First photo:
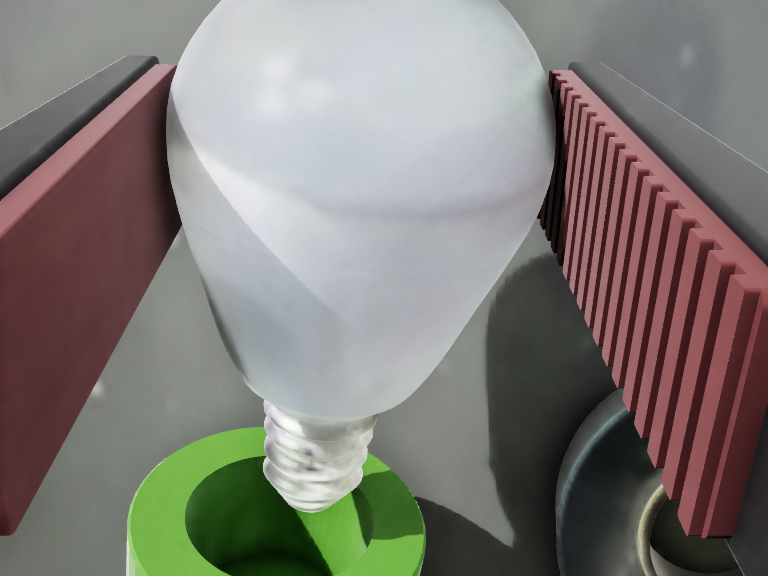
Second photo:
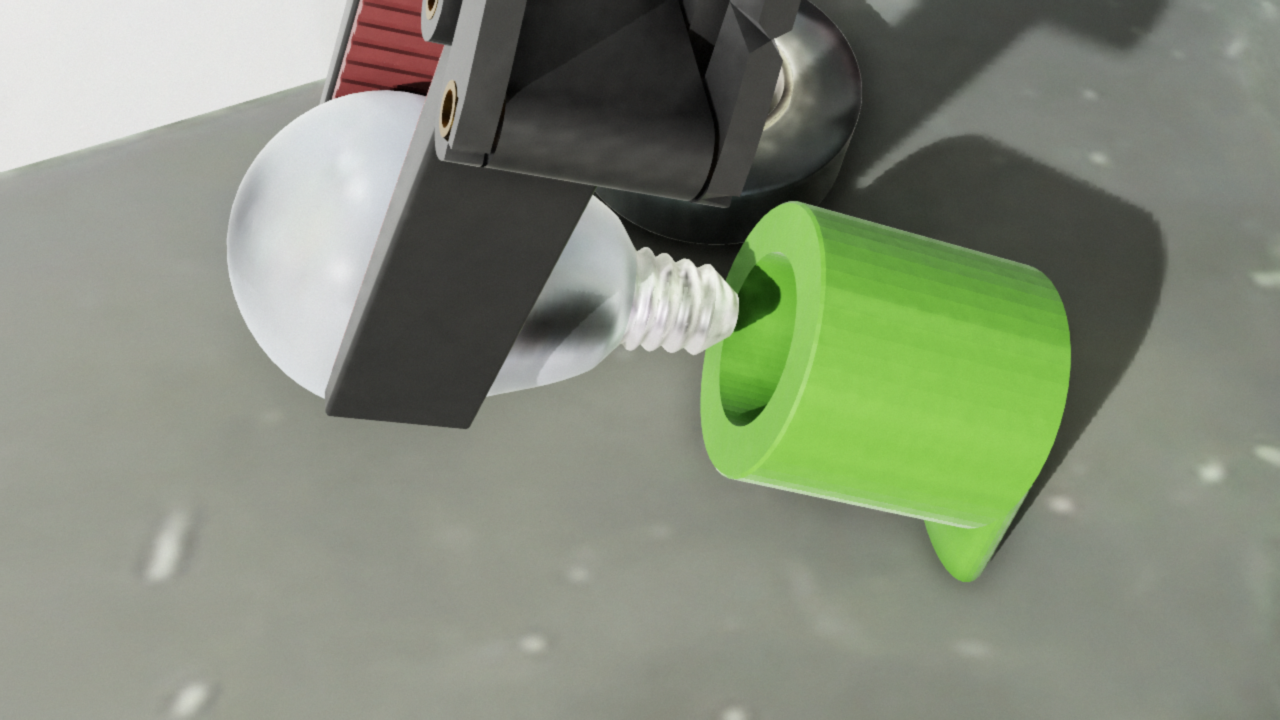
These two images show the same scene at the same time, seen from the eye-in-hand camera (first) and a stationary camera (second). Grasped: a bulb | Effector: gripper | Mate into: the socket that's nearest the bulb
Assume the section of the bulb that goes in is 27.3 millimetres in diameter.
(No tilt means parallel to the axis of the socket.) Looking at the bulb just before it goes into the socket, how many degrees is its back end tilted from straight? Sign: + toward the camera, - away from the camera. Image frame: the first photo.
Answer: -5°
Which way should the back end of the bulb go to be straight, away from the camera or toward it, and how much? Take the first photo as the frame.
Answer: Toward the camera, 5 degrees.
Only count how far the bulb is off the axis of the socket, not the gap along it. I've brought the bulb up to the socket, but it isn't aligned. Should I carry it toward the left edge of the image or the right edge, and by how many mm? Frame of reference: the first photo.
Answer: The left edge, 4 mm
